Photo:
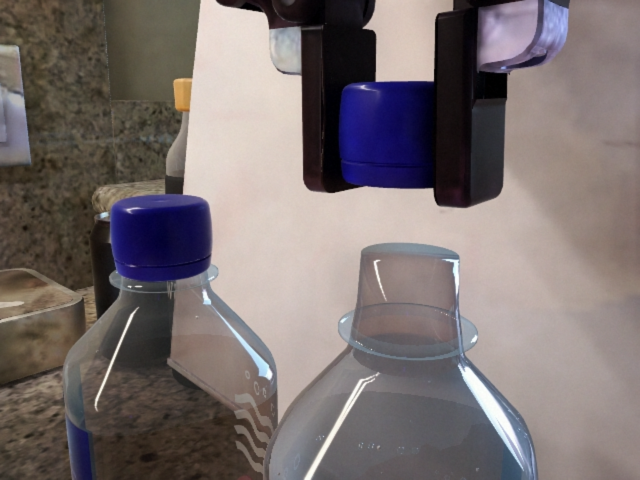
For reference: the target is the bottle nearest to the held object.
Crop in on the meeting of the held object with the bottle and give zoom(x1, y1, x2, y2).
zoom(220, 70, 540, 390)
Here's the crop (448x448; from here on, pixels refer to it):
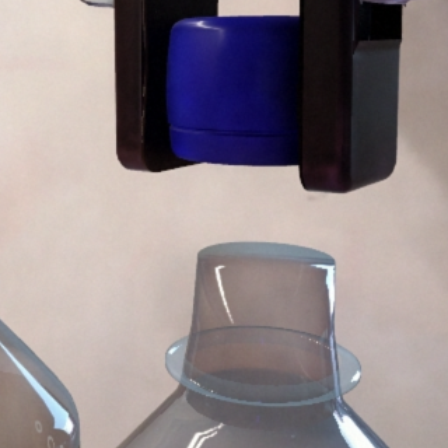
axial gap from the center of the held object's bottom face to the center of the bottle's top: 16.7 mm

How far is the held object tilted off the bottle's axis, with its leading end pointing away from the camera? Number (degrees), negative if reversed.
0
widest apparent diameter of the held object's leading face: 176 px
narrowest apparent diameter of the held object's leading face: 21 px
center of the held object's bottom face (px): [257, 155]
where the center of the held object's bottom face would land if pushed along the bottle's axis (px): [253, 252]
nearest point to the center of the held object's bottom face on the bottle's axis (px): [269, 157]
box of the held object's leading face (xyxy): [171, 145, 347, 167]
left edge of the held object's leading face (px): [171, 153]
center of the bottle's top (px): [265, 257]
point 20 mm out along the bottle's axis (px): [270, 137]

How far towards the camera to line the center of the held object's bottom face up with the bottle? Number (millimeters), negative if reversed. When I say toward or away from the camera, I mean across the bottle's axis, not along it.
+2.7

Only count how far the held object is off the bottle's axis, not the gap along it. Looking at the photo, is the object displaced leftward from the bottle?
Yes

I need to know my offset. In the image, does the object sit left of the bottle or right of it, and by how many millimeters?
Left of it, 2.0 mm
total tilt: 1 degree
